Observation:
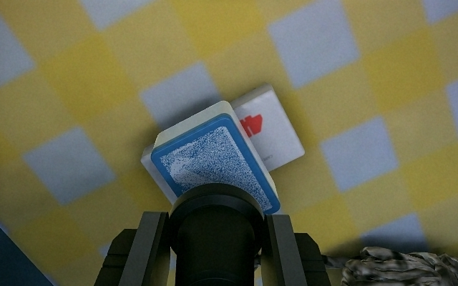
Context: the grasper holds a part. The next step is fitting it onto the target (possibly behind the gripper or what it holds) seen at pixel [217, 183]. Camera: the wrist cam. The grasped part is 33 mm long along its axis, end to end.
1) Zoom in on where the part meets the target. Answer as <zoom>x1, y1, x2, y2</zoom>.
<zoom>50, 6, 330, 286</zoom>
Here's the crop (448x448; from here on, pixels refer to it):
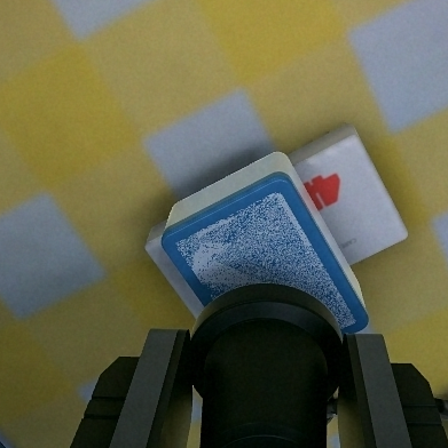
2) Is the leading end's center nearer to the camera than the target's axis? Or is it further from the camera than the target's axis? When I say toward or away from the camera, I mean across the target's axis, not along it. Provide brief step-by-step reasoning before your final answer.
Leading end at (266, 344), target at (268, 284)
Gap along the axis ≈ 13.3 mm
Pushed straight on, it lands at (266, 309)
Its miss has a component of 24.9 px further from the camera
Scale that way ≈ 3.87 px/mm
Offset = 24.9 / 3.87 = 6.4 mm
So: further
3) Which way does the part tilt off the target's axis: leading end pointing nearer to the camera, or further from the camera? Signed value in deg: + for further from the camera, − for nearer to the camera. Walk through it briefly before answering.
If it were straight, the part would be seen about 36° from end-on
It's seen about 38° from end-on
Its tail end leans 38 - 36 = 2° further from the camera, so its leading end points nearer to the camera
So: -2
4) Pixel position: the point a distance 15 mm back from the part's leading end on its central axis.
(264, 395)
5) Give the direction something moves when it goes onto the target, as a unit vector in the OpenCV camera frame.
[-0.03, -0.41, 0.91]
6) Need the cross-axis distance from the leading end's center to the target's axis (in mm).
6.5
